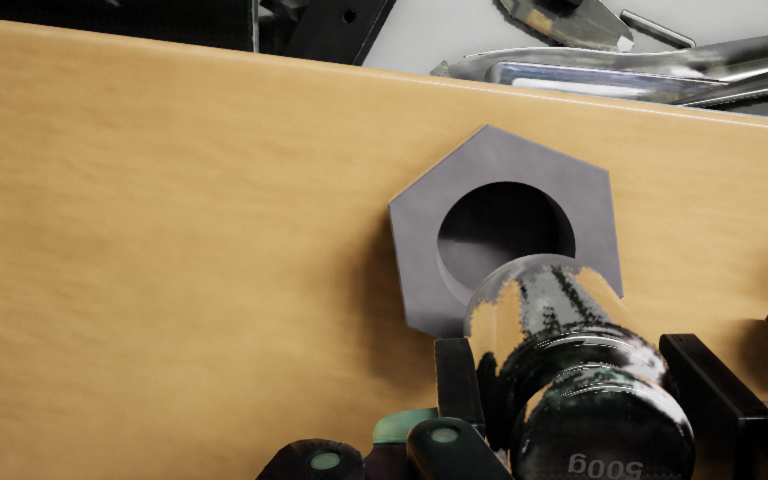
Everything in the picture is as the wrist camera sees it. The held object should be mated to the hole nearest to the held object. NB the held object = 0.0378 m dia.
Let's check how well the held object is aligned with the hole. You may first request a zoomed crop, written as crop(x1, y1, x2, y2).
crop(290, 20, 750, 480)
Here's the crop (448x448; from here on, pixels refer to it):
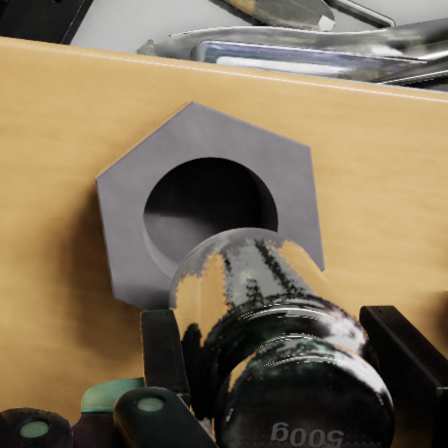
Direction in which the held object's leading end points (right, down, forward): [0.01, -0.29, 0.96]
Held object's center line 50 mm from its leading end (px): (293, 405)
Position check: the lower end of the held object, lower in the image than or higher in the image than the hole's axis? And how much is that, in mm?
Lower, 14 mm
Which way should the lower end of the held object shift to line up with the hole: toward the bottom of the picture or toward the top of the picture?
Up
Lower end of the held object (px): (244, 298)
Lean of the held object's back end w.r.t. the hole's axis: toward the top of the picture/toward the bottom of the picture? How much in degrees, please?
Down, 9°
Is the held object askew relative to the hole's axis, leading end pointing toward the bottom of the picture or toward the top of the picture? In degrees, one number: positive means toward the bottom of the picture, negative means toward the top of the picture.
-9
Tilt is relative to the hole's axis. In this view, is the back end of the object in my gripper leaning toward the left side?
No
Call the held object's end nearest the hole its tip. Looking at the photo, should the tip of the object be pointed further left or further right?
It should be pointed further right.
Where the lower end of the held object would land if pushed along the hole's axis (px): (230, 271)
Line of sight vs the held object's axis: 26°
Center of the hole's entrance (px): (209, 224)
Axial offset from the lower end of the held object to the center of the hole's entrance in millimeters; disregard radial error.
Hard to tell from nearly end-on: roughly 21 to 45 mm. A side view would help.
